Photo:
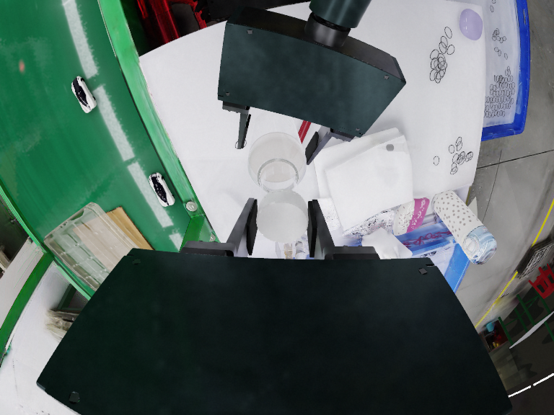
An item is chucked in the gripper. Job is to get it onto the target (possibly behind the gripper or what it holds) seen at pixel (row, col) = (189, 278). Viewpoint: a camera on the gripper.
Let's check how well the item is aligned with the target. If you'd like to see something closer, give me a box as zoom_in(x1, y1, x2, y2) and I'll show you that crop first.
zoom_in(240, 160, 340, 260)
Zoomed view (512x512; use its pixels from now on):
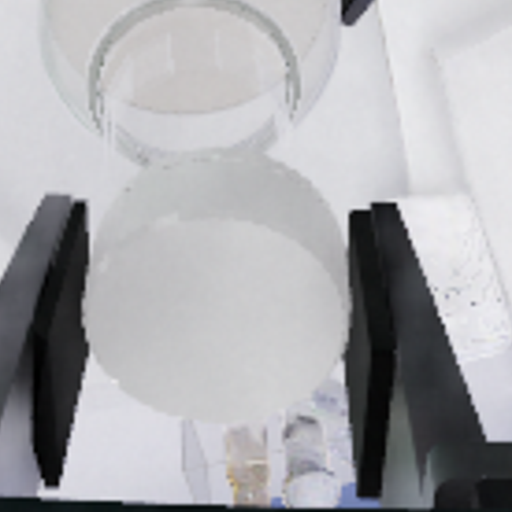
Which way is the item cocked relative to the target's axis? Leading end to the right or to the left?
Right
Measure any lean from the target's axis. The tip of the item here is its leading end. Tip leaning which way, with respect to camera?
Away from the camera.
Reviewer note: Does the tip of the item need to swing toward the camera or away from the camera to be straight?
The tip needs to swing 4° toward the camera.
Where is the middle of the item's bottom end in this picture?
(219, 255)
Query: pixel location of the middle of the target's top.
(198, 149)
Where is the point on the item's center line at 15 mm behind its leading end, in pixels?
(217, 312)
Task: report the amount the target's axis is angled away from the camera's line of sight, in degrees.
32°
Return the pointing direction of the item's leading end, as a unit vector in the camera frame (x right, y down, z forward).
[0.05, -0.54, 0.84]
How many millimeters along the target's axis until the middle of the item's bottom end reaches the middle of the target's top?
30.9 mm
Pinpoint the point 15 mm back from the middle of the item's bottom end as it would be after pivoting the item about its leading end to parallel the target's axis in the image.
(225, 317)
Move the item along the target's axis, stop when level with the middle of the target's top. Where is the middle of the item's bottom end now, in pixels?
(210, 149)
